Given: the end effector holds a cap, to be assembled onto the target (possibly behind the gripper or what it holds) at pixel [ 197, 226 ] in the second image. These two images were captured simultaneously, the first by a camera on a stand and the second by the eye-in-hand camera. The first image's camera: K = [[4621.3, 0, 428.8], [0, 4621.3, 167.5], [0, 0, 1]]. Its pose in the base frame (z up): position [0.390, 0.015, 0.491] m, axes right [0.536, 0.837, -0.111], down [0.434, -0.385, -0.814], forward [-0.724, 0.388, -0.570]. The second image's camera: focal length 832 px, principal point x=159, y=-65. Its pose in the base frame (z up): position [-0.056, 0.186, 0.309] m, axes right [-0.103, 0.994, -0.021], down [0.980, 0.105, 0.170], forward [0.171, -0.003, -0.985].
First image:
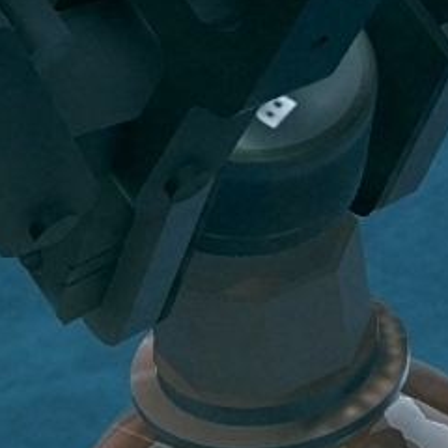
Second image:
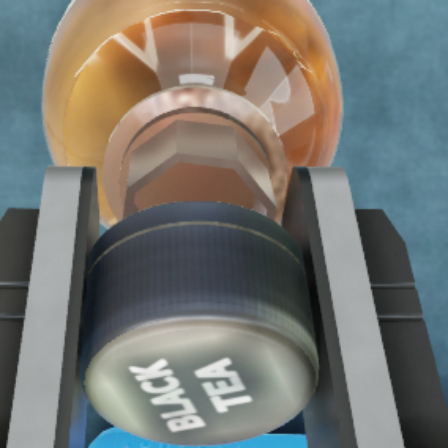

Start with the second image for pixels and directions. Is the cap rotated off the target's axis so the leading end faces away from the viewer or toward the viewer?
Toward
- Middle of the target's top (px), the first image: x=249, y=239
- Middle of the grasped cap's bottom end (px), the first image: x=228, y=150
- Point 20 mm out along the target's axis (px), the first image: x=224, y=92
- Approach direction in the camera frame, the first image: [0.11, 0.81, 0.57]
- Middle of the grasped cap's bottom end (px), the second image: x=195, y=272
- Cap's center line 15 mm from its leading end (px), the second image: x=199, y=379
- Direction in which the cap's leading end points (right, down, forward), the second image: [0.00, -0.53, 0.85]
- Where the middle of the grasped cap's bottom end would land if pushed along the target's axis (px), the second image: x=193, y=225
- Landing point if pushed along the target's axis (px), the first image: x=243, y=241
